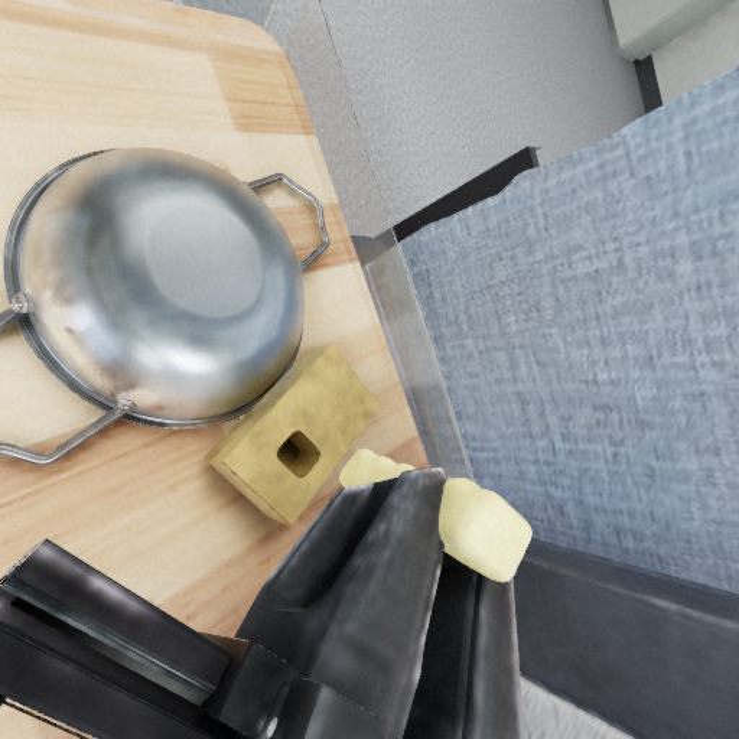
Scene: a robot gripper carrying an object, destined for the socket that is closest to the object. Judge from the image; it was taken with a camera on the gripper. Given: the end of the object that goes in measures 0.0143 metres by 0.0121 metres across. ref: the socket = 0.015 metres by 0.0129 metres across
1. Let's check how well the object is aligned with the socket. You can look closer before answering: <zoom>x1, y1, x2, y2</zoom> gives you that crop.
<zoom>270, 290, 600, 620</zoom>
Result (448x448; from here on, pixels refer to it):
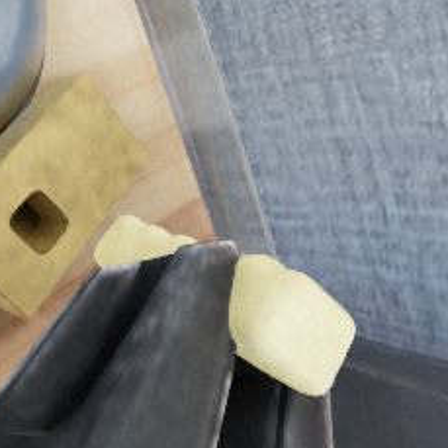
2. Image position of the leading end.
[126, 250]
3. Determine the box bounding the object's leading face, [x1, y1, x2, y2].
[87, 209, 163, 290]
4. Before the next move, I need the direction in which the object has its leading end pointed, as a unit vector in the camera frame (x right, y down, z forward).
[-0.43, 0.05, 0.90]
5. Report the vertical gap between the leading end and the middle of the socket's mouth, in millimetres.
36.1 mm
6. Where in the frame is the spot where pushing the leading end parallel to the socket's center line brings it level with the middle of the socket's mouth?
[43, 236]
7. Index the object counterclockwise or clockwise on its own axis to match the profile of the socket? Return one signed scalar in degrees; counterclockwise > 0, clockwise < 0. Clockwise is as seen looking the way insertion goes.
-8
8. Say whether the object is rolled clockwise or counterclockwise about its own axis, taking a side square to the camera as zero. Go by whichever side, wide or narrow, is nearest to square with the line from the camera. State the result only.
Clockwise
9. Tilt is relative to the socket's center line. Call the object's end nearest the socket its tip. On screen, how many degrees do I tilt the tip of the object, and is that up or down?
6°, down
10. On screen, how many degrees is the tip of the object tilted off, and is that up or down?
6°, up
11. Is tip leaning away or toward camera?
away
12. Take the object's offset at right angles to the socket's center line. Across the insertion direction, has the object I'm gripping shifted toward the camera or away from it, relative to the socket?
It has shifted away from the camera.
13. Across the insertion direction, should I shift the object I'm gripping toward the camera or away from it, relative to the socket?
I should shift it toward the camera.
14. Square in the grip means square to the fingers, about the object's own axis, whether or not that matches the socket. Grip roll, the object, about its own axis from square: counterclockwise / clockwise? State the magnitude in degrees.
Counterclockwise, 3°
